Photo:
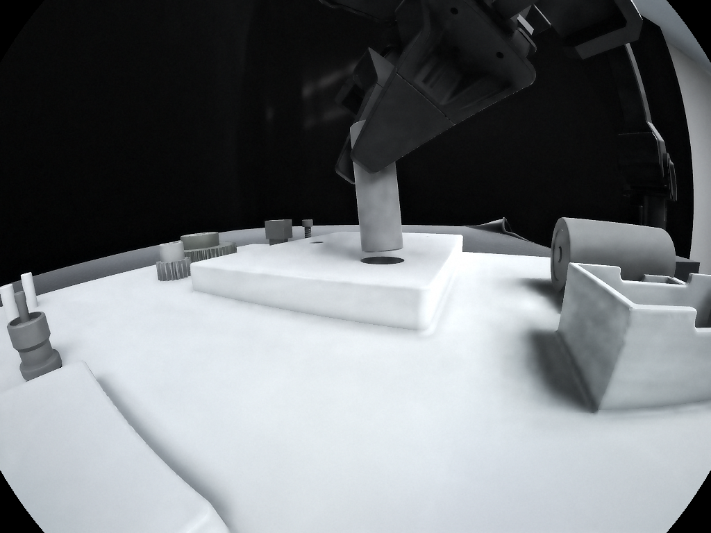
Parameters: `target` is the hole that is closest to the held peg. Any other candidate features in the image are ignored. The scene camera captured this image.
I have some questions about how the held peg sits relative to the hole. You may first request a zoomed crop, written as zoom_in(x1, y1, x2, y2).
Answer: zoom_in(300, 150, 440, 290)
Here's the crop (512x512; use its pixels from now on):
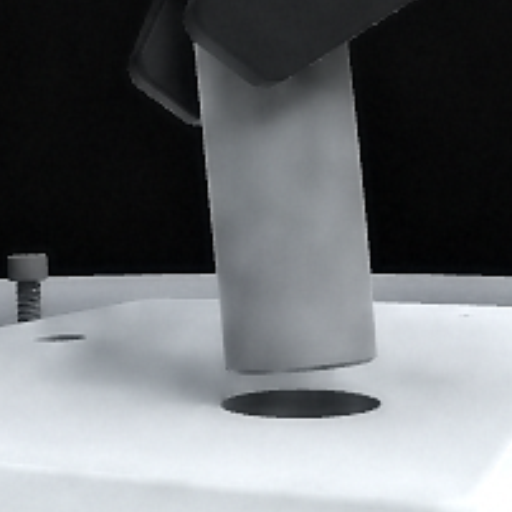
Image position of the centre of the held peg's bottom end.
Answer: (301, 365)
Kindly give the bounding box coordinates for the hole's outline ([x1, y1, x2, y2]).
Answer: [220, 388, 380, 417]
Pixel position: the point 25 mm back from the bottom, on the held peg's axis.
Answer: (279, 128)
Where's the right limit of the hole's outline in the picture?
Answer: (380, 401)
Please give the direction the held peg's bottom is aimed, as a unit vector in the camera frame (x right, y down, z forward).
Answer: [0.09, 0.99, 0.14]
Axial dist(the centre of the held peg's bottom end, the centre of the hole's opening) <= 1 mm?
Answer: no
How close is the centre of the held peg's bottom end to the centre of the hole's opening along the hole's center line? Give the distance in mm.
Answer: 3.9 mm
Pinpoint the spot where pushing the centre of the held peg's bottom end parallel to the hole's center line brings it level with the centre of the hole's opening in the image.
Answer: (301, 402)
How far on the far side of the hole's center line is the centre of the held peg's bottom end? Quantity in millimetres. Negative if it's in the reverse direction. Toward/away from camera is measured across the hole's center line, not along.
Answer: -0.1
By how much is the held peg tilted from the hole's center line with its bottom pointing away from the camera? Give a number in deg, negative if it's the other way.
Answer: -3
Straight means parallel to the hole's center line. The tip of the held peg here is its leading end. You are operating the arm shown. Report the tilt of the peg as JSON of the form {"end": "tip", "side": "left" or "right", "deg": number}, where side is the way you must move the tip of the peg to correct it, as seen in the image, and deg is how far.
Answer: {"end": "tip", "side": "left", "deg": 4}
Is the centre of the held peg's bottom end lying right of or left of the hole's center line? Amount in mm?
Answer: right, 0.1 mm
